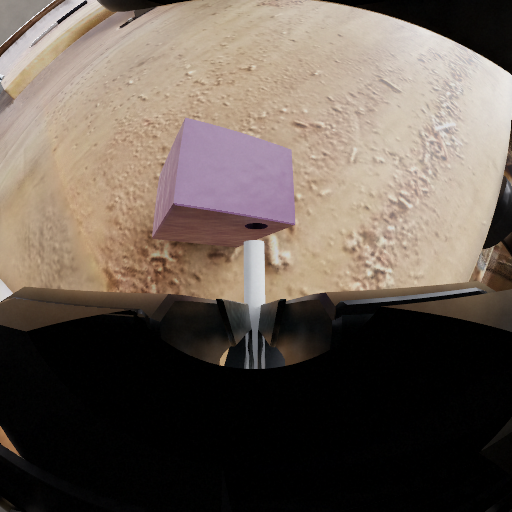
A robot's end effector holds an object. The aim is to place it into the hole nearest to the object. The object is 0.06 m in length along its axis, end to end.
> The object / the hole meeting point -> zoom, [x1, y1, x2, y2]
[190, 210, 320, 340]
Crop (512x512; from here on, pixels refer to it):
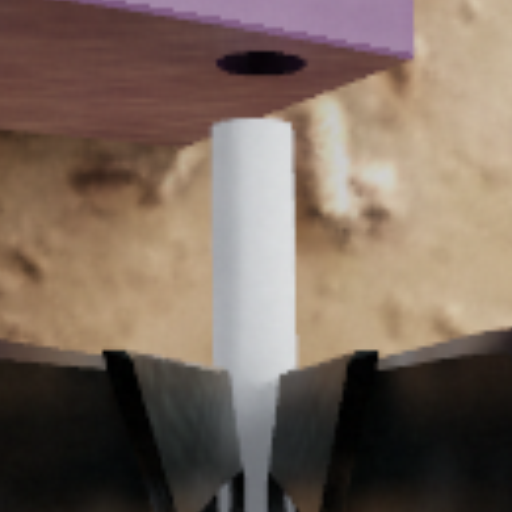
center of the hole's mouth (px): (260, 64)
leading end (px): (251, 127)
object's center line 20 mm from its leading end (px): (254, 335)
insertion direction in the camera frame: [0.00, -0.99, 0.16]
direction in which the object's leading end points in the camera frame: [-0.01, -0.98, 0.17]
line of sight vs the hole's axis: 74°
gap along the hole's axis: 7.3 mm
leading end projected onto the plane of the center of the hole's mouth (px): (251, 55)
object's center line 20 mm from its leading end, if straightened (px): (251, 335)
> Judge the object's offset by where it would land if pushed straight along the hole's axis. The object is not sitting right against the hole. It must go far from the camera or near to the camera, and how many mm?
Far from the camera, by 3.1 mm.
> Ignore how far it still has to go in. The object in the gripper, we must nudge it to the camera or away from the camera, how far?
Away from the camera, 3.1 mm.
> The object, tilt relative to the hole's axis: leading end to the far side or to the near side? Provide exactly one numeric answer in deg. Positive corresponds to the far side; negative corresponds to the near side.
+1
